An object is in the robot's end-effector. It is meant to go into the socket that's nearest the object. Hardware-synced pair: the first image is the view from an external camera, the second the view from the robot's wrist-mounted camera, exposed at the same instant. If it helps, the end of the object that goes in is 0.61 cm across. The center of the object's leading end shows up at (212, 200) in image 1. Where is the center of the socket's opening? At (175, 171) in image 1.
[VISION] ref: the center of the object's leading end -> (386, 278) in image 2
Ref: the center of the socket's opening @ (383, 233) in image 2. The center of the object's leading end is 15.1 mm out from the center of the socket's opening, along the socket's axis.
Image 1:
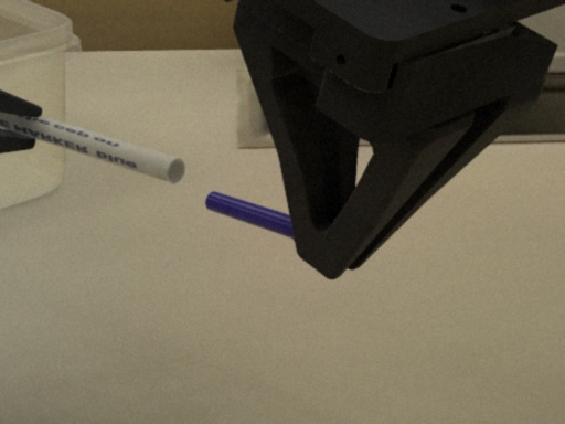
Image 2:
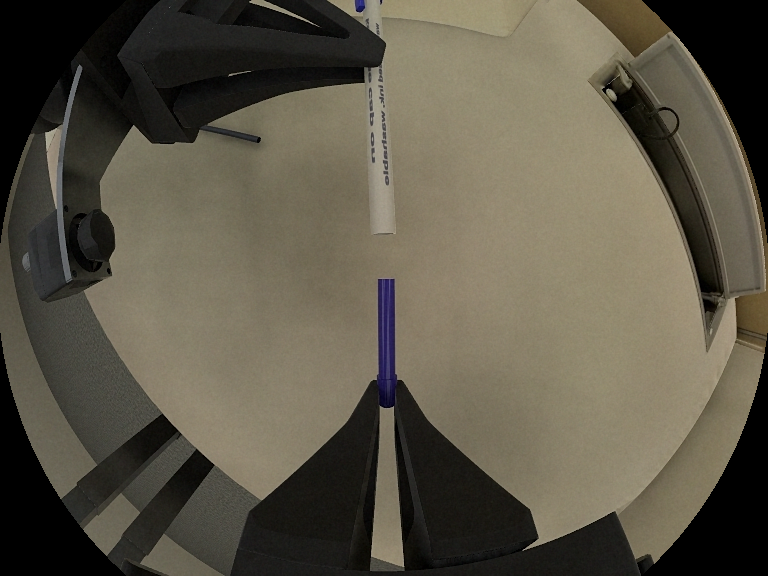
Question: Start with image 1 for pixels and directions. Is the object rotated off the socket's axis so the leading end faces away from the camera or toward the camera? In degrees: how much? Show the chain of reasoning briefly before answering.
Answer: If it were straight, the object would be seen about 50° from end-on
It's seen about 47° from end-on
Its back end leans 50 - 47 = 3° toward the camera, so its leading end points away from the camera
Answer: 3° away
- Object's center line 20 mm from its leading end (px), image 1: (259, 216)
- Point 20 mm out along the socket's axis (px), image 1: (223, 186)
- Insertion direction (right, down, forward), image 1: [-0.76, -0.24, 0.60]
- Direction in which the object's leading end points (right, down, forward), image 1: [-0.73, -0.23, 0.64]
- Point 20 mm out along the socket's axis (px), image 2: (386, 294)
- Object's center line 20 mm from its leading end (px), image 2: (386, 334)
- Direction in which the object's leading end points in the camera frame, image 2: [-0.01, -1.00, -0.09]
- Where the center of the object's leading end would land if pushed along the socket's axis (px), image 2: (384, 235)
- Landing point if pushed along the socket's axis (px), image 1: (177, 189)
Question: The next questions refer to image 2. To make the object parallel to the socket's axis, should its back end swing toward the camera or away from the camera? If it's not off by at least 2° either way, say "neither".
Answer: neither
